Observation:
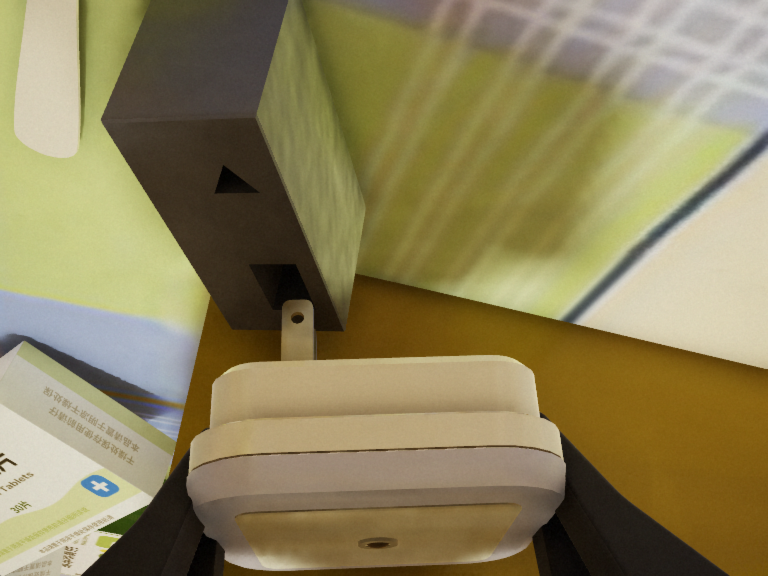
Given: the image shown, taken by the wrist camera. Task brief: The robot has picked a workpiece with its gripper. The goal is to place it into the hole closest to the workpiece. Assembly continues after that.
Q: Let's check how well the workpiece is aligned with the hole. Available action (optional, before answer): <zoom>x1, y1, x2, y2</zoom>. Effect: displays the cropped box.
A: <zoom>20, 130, 460, 570</zoom>
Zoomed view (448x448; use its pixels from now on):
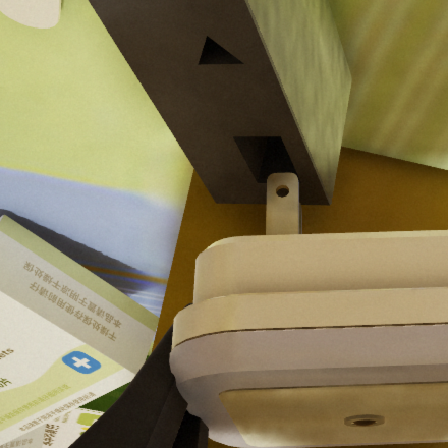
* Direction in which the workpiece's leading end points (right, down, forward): [-0.04, -0.88, 0.48]
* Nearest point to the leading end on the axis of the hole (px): (264, 177)
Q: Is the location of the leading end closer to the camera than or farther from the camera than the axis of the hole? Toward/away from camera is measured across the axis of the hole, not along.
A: Farther
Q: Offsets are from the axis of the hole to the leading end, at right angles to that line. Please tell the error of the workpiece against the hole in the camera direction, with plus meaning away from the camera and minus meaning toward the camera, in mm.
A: +2.6 mm
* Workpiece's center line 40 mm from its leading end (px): (283, 376)
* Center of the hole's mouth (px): (268, 161)
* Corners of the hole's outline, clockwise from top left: (232, 136), (280, 136), (301, 183), (257, 183)
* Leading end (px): (285, 188)
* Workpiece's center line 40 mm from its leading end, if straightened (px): (247, 371)
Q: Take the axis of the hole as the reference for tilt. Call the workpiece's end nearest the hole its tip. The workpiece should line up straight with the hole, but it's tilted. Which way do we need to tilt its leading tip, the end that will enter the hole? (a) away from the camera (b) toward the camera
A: a
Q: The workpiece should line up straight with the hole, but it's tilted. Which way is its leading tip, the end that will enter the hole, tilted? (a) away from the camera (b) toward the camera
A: b
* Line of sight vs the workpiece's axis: 63 deg
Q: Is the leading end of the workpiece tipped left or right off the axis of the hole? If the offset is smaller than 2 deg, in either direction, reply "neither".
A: Left
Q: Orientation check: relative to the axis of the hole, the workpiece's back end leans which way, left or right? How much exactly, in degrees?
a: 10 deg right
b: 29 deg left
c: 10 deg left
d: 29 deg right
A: a
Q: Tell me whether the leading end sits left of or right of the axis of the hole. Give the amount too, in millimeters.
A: Right, 4.6 mm
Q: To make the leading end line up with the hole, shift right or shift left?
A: Left
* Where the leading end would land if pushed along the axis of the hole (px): (288, 171)
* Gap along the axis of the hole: 4.2 mm
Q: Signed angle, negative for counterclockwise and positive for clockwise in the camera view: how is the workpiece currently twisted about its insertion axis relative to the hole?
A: 11°
